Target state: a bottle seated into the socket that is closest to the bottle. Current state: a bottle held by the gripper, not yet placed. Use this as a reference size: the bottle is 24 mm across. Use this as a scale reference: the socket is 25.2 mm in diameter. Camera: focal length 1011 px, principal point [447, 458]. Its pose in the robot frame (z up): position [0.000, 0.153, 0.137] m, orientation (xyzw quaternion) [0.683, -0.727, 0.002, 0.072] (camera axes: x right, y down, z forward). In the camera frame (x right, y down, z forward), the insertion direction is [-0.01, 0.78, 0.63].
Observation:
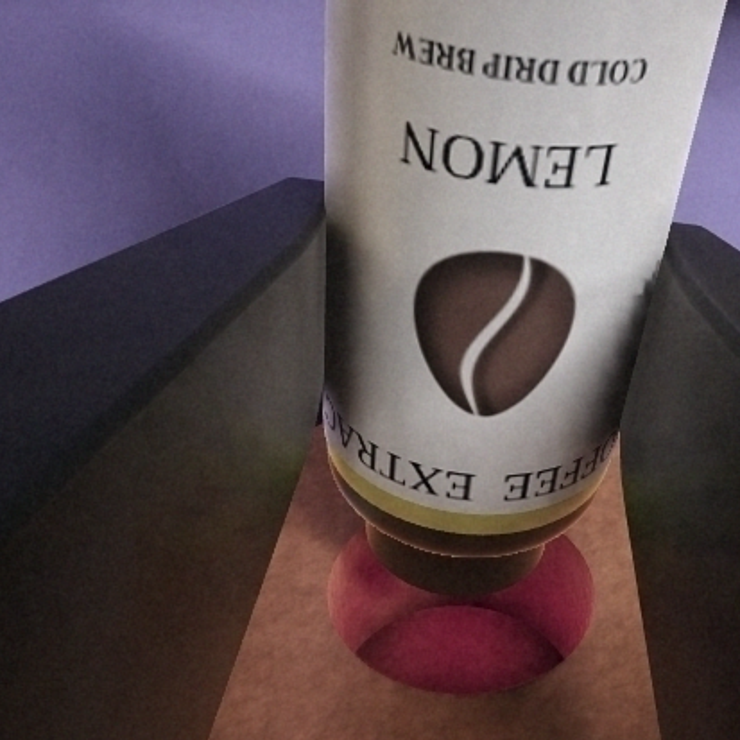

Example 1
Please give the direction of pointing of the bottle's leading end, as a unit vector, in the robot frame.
[-0.82, 0.07, -0.57]
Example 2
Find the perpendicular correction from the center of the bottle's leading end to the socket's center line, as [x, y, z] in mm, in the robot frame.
[-0.1, -0.6, 0.1]
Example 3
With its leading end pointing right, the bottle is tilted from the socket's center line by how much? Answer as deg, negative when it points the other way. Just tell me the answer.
-4
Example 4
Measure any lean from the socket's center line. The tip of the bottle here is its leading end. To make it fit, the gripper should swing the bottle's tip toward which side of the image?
Right
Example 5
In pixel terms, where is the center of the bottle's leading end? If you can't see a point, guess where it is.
[456, 529]
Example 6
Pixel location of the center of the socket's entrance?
[461, 585]
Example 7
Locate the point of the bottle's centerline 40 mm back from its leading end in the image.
[512, 82]
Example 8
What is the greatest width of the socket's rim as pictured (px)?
267 px
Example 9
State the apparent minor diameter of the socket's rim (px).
196 px
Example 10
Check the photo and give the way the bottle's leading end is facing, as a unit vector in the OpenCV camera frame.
[-0.08, 0.76, 0.64]
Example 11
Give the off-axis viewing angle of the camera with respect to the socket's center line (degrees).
44°
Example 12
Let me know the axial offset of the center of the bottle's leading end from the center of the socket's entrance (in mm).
7 mm
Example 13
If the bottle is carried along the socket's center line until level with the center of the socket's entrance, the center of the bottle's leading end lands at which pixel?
[454, 585]
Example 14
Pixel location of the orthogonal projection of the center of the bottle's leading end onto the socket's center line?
[462, 529]
